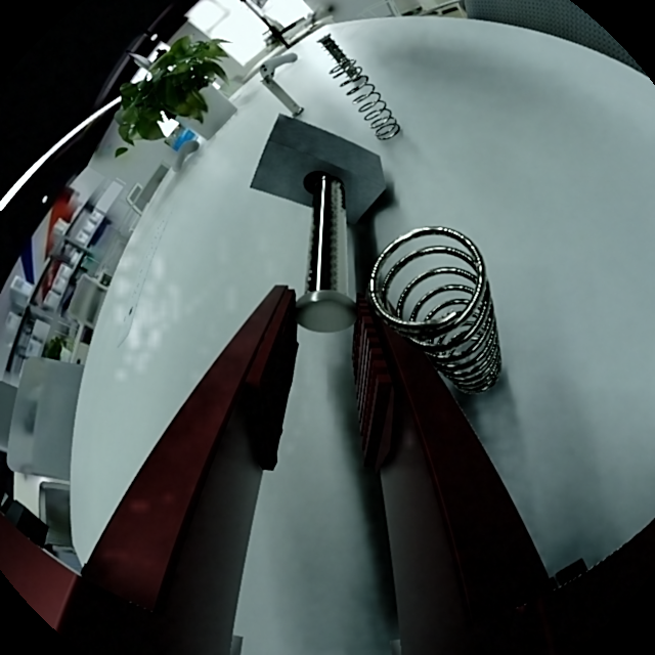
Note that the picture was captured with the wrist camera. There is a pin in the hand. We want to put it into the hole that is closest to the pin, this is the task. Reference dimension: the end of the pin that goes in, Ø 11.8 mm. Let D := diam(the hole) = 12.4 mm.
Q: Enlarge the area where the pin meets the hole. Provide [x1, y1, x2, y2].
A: [260, 140, 400, 280]
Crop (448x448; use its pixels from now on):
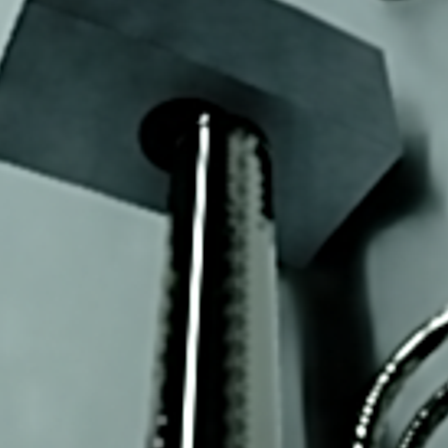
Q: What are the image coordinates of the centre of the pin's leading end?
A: (221, 151)
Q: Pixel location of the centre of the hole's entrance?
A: (188, 138)
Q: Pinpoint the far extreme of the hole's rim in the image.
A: (186, 175)
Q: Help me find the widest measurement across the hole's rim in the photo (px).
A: 100
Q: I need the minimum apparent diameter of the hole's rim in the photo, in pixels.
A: 77
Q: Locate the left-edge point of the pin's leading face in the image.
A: (173, 148)
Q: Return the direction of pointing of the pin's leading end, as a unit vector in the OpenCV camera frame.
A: [0.02, -0.88, 0.48]
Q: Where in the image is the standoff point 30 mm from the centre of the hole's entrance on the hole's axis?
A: (172, 310)
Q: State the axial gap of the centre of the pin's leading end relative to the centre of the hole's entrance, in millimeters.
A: 2.5
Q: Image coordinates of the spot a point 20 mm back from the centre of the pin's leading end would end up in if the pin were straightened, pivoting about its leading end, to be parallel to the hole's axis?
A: (216, 262)
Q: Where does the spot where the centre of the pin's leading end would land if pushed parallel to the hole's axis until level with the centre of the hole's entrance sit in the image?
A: (222, 139)
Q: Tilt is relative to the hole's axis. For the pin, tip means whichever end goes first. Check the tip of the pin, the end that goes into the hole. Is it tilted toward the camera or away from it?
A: Away from it
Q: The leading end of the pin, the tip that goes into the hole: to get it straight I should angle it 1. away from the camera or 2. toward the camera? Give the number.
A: 2
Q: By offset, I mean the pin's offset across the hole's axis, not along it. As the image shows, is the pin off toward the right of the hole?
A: Yes
